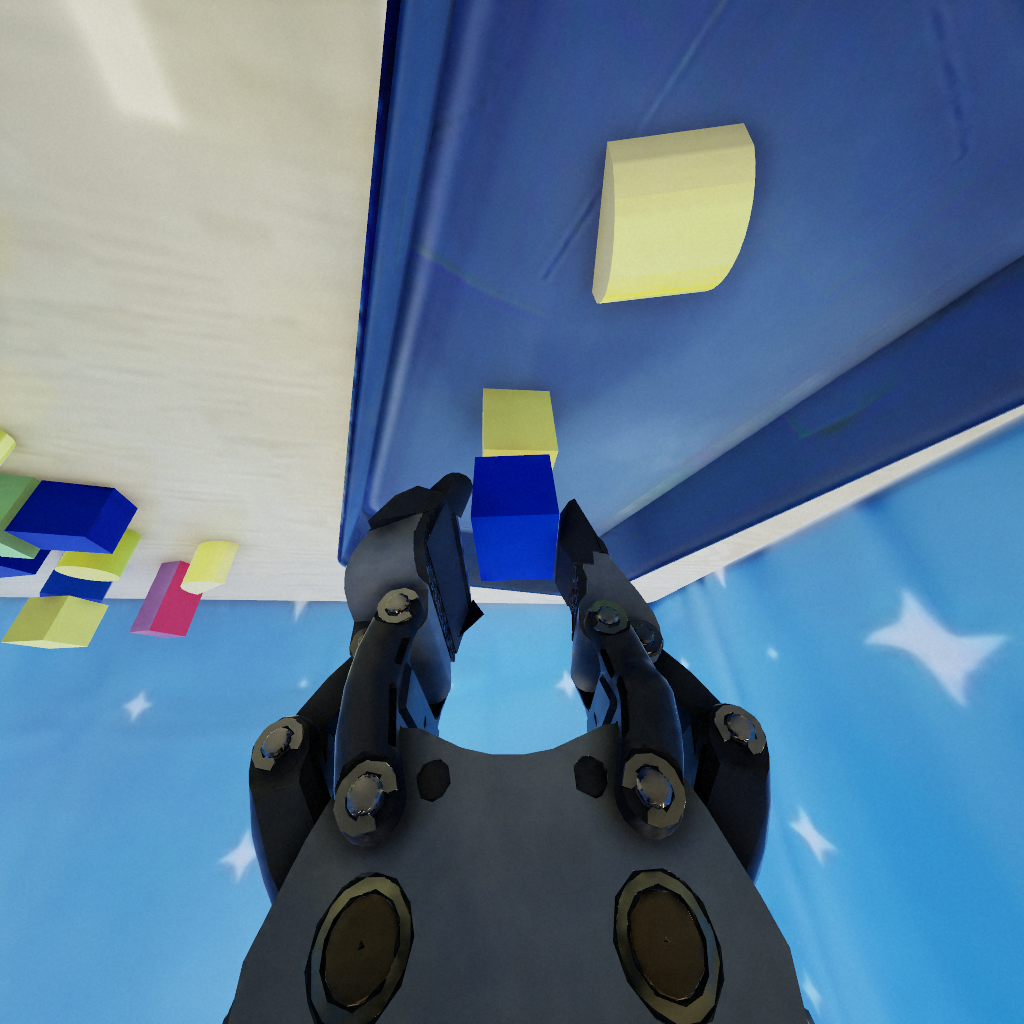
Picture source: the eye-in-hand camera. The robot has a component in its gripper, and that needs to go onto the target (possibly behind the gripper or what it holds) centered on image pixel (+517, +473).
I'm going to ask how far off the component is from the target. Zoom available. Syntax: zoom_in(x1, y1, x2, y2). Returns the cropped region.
zoom_in(440, 430, 610, 600)
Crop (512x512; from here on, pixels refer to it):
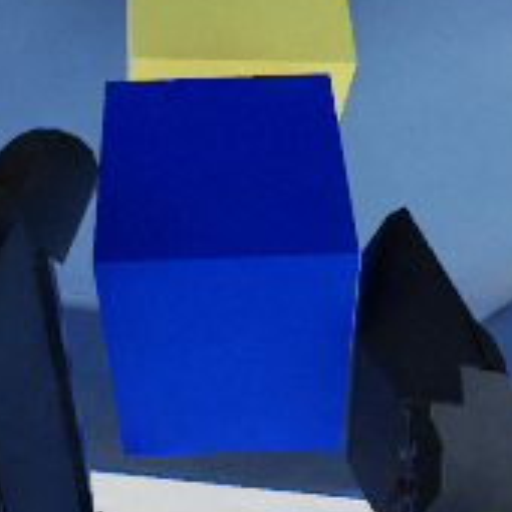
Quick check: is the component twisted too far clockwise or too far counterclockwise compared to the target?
counterclockwise
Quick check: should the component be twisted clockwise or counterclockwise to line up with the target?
clockwise
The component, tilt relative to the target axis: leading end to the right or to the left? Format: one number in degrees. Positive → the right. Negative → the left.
0
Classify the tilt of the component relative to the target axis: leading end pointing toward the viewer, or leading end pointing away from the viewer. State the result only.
Away
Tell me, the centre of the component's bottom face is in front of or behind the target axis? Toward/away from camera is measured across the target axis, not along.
Behind
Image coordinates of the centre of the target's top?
(234, 129)
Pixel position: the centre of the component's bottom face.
(221, 184)
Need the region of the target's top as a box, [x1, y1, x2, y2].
[128, 57, 358, 189]
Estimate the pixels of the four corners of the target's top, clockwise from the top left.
(132, 57), (358, 63), (318, 189), (128, 186)
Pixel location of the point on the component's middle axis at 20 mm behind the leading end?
(226, 298)
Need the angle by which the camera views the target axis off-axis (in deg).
54
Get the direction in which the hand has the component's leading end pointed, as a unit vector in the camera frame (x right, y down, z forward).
[-0.03, -0.72, 0.69]
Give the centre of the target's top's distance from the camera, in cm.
14.2 cm
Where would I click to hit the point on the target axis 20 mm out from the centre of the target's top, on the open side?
(242, 261)
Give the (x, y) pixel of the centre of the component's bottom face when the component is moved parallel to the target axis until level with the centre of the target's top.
(219, 143)
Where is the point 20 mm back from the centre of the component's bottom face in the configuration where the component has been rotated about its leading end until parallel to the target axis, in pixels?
(228, 320)
